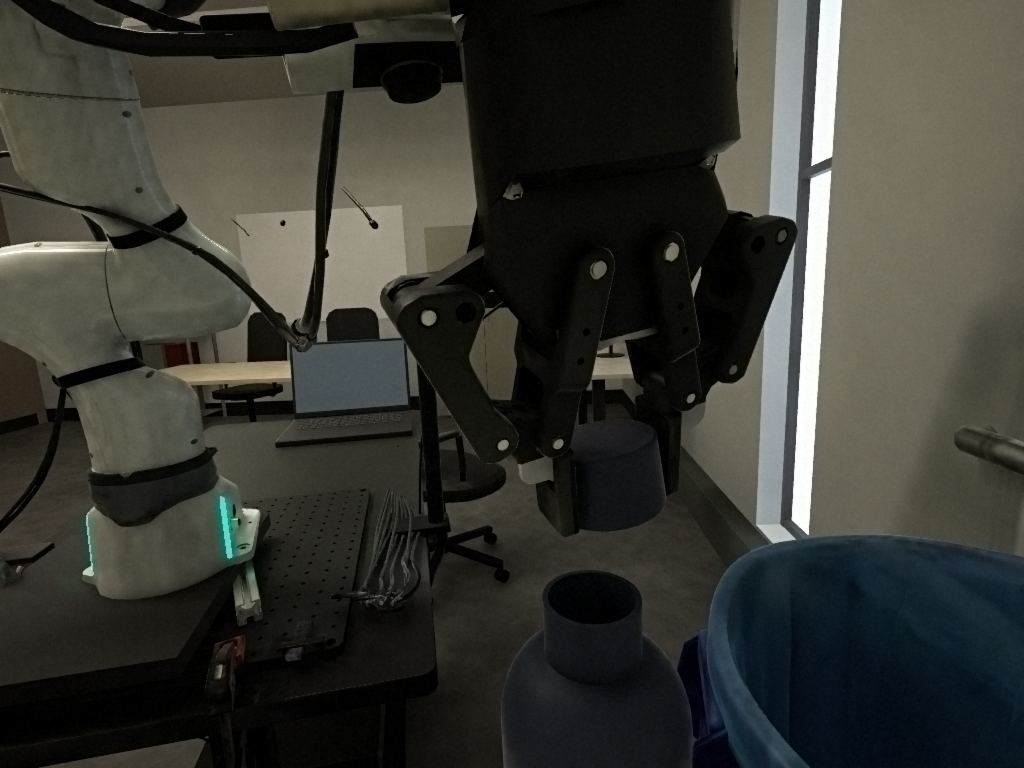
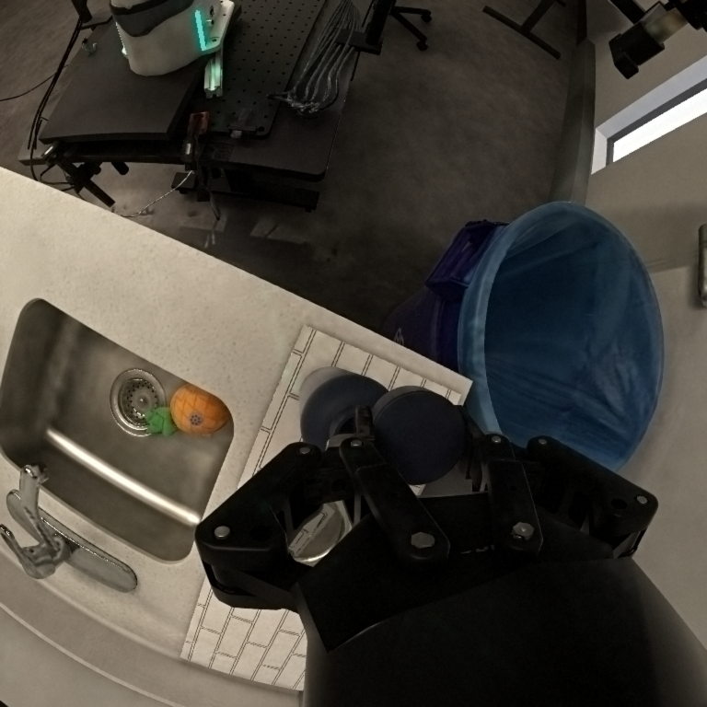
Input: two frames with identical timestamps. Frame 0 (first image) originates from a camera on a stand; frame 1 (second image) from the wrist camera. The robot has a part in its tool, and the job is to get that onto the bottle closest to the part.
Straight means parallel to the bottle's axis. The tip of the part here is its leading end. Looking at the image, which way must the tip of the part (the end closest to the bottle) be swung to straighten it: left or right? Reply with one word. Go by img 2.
left
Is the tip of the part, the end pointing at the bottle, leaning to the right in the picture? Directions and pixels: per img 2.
Yes
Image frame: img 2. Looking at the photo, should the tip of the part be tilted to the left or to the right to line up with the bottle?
To the left.
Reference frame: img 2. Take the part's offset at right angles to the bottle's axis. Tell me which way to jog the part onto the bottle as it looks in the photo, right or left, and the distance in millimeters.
Left, 17.6 millimeters
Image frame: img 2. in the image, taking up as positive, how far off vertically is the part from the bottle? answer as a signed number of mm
+13.5 mm
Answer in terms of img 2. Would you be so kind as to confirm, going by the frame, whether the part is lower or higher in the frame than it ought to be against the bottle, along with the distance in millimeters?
Higher, 13.5 mm
